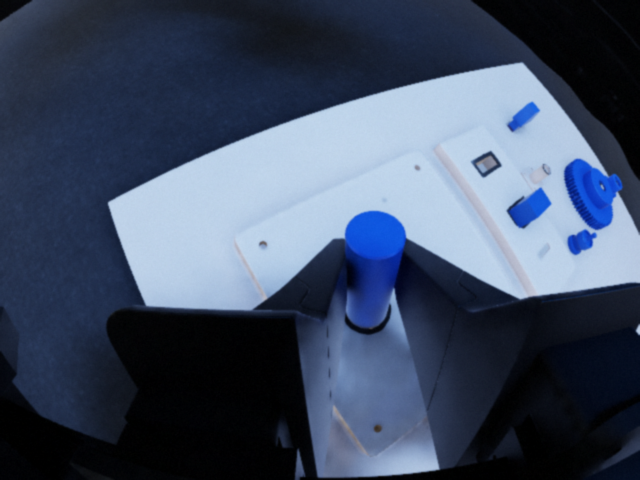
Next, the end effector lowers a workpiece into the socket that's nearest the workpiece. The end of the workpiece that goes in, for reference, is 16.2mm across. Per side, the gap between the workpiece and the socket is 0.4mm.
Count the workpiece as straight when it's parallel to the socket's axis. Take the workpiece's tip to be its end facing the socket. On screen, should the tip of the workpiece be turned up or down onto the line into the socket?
up

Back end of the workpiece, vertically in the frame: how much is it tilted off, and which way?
21°, up

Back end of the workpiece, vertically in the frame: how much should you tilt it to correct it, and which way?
21°, down

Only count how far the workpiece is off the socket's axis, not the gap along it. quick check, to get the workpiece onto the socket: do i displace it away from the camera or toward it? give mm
away from the camera, 3.0 mm

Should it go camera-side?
No.

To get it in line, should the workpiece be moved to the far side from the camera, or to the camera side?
To the far side from the camera, 3.0 mm.

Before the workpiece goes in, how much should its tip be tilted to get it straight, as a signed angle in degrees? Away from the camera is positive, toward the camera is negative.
-8°
